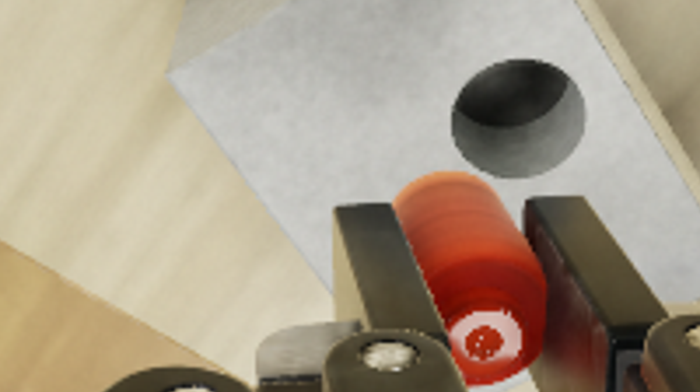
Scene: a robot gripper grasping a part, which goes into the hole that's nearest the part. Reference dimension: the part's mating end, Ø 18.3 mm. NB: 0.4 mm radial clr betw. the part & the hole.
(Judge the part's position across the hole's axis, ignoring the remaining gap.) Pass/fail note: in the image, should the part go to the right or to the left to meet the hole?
To the right
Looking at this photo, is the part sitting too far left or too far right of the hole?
It's sitting too far left.
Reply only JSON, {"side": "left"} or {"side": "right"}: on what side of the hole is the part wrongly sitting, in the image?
{"side": "left"}
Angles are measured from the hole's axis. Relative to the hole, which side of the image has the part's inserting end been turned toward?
Left
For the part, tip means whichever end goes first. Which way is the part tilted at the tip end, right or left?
Left
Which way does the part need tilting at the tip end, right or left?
Right
